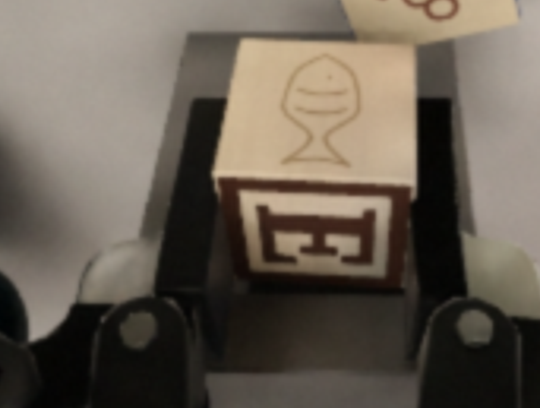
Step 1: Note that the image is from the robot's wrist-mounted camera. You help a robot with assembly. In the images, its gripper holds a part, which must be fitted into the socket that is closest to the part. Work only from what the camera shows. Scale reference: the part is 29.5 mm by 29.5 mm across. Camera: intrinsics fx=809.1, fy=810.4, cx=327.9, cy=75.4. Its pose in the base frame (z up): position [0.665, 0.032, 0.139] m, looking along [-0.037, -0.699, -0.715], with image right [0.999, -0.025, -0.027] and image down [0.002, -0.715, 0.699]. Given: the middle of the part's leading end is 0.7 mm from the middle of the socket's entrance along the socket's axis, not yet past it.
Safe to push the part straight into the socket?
Yes. It's lined up and straight, so push it straight in.
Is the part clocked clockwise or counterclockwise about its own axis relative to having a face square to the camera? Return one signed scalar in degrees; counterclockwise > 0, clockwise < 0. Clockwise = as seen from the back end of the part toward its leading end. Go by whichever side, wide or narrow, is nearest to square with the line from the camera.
-5
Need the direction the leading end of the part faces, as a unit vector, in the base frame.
[-0.01, -1.00, -0.02]
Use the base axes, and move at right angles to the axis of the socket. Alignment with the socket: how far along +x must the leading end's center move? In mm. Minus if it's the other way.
0.5
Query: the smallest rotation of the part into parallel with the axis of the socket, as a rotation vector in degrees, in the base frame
[-1, 0, 1]
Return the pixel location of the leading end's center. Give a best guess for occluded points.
[324, 213]
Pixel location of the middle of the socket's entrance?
[326, 217]
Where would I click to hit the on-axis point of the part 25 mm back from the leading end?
[321, 122]
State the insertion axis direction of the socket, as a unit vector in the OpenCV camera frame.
[0.02, 0.72, 0.70]
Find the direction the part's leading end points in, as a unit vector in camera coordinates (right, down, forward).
[0.01, 0.70, 0.71]
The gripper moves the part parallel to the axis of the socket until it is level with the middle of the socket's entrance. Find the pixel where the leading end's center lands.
[324, 215]
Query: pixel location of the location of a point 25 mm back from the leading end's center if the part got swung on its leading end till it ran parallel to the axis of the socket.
[319, 120]
